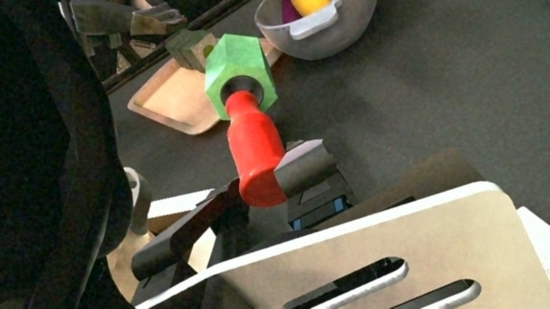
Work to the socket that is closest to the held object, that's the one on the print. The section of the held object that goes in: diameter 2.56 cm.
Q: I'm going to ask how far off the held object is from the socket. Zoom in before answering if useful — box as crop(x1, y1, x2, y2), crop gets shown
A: crop(140, 40, 300, 200)
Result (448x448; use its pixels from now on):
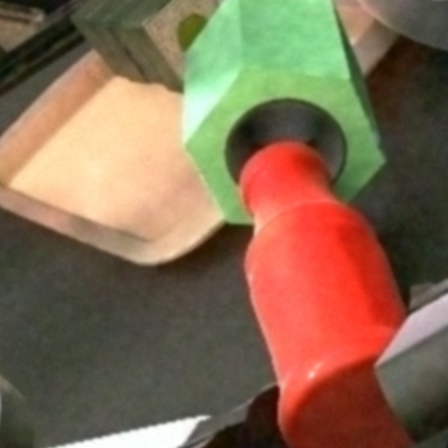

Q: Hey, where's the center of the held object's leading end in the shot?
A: [283, 178]

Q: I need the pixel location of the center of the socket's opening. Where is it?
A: [286, 154]

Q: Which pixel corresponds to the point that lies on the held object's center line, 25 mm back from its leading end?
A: [306, 243]

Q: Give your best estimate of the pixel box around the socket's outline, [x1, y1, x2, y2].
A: [229, 102, 342, 201]

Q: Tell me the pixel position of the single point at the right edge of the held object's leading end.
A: [326, 169]

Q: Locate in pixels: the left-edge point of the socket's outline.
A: [229, 160]

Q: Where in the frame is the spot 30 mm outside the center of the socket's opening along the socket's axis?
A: [295, 223]

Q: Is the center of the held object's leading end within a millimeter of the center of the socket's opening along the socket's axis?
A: No

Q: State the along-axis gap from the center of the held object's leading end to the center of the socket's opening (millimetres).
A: 9.9

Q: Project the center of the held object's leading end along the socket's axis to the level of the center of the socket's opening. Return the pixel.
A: [280, 156]

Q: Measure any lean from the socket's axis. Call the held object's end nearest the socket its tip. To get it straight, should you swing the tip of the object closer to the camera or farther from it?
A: farther

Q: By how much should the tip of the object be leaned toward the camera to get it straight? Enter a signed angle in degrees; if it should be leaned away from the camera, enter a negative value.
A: -5°
